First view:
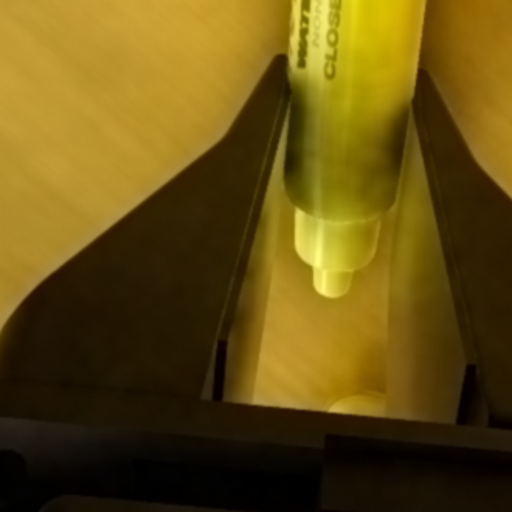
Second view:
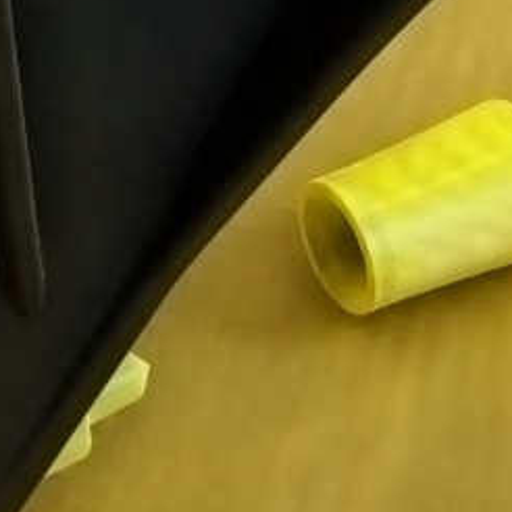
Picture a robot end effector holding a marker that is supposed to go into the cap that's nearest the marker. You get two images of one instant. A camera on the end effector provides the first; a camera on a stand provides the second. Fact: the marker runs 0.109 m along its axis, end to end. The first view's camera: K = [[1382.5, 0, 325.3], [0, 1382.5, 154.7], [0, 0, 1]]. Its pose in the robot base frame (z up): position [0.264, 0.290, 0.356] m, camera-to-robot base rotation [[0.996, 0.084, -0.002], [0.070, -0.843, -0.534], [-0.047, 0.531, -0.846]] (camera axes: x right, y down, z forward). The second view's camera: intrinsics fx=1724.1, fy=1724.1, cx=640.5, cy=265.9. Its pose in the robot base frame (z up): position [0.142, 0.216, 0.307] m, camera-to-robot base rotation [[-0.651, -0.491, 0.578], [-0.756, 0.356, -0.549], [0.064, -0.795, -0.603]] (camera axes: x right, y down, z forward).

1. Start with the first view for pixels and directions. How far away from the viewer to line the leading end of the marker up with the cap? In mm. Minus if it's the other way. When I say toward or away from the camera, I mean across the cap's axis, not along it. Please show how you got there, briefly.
The first view: leading end at [330, 296], cap at [366, 422]
The second view: leading end at [149, 364], cap at [335, 249]
Let g be the gap along the axis, d the offset away from the first view's camera, and s the offset to the right in the first view
s ≈ -7.8 mm
In the first view it looks 17.3 mm out along the axis: 0.73 g + 0.68 d + 0.02 s = 17.3
In the second view it looks 3.7 mm across the axis (down is positive): 0.72 d - 0.69 s = 3.7
Solving: g = 26.1 mm, d = -2.3 mm
So: 2.3

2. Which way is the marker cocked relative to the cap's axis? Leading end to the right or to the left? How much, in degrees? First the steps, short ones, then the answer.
Leading end at [330, 296]
30 mm back along its center line: [346, 124]
If it were straight, that would be at [349, 122]
The difference has a component of 3.2 px to the left
At about 7.37 px/mm, that's 3.2 / 7.37 = 0.4 mm
Its tail end leans asin(0.4 / 30) = 1° that way, so its leading end points to the right
So: 1 degree right

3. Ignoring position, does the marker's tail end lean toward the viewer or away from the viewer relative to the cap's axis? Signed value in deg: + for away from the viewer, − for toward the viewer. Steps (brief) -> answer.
If it were straight, the marker would be seen about 52° from end-on
It's seen about 51° from end-on
Its tail end leans 52 - 51 = 1° toward the viewer, so its leading end points away from the viewer
So: -1
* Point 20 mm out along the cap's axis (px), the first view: [379, 324]
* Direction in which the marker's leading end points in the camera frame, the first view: [-0.07, 0.84, 0.54]
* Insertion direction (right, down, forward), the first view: [-0.09, 0.84, 0.53]
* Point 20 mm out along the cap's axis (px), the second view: [166, 316]
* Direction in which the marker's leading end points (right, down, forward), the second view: [0.76, -0.35, 0.56]
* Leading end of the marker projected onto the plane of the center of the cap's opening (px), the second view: [374, 271]
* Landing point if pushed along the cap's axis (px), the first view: [316, 425]
